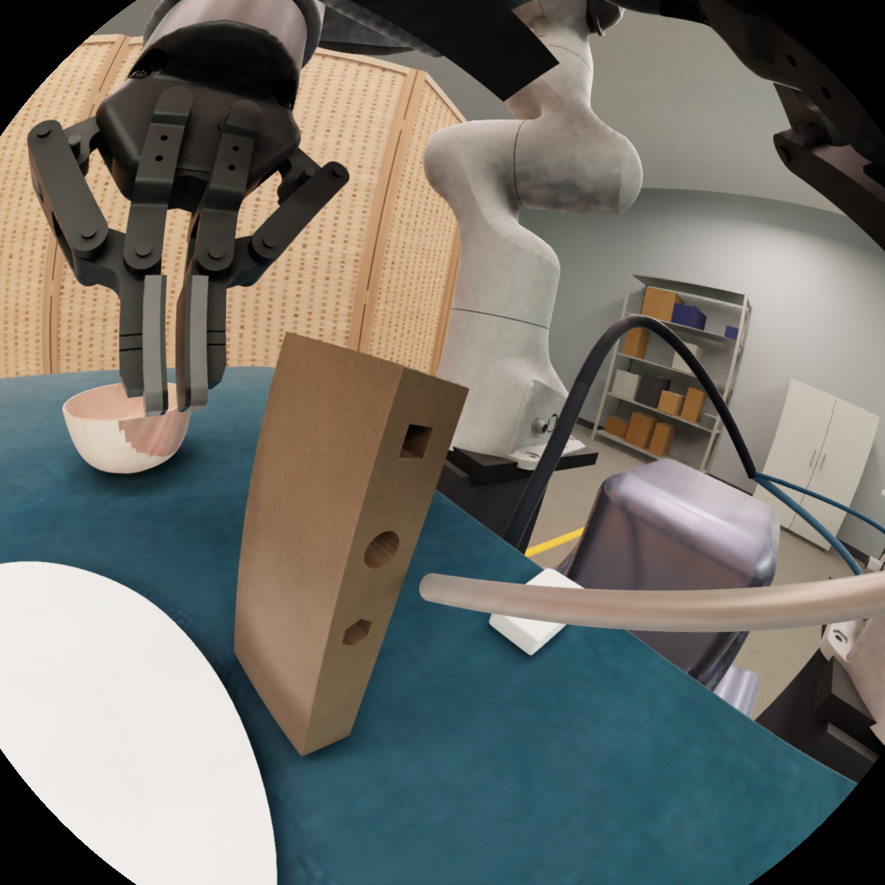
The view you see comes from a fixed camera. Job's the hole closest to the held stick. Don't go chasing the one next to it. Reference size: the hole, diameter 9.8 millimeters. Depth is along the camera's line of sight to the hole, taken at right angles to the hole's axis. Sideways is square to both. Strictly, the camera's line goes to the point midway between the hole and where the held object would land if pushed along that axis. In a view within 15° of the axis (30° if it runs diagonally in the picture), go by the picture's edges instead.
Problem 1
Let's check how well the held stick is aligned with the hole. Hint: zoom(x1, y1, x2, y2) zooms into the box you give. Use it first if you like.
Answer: zoom(350, 490, 570, 710)
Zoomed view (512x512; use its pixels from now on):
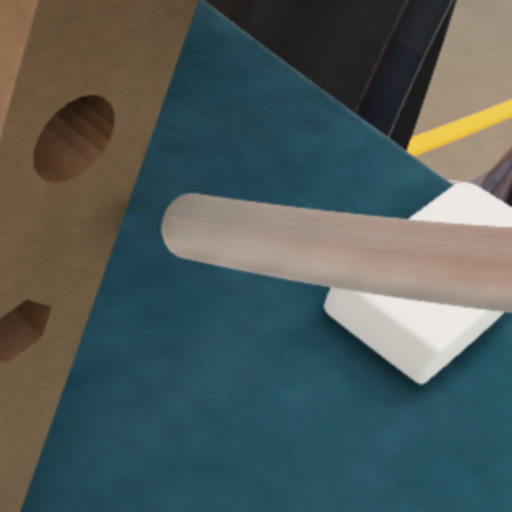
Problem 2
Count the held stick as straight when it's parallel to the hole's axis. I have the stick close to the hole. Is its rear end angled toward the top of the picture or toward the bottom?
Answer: Top
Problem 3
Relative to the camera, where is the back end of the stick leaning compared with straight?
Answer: Toward the camera
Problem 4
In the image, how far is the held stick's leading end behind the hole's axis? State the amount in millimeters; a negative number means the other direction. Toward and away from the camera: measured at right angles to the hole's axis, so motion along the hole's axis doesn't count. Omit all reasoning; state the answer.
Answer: 2.4
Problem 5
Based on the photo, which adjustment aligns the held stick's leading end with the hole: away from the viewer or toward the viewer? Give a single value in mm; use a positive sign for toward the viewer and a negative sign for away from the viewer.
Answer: 2.4
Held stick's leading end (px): (182, 224)
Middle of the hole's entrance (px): (75, 139)
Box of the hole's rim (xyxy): [33, 94, 114, 182]
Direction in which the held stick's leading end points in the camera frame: [-0.71, 0.15, 0.69]
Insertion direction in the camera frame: [-0.72, -0.34, 0.61]
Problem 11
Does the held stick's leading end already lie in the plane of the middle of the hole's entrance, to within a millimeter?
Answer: No
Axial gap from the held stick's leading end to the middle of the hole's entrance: 13.2 mm
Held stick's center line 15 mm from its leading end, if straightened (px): (313, 321)
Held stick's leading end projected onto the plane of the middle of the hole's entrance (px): (86, 148)
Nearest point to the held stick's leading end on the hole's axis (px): (171, 217)
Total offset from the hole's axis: 2.4 mm
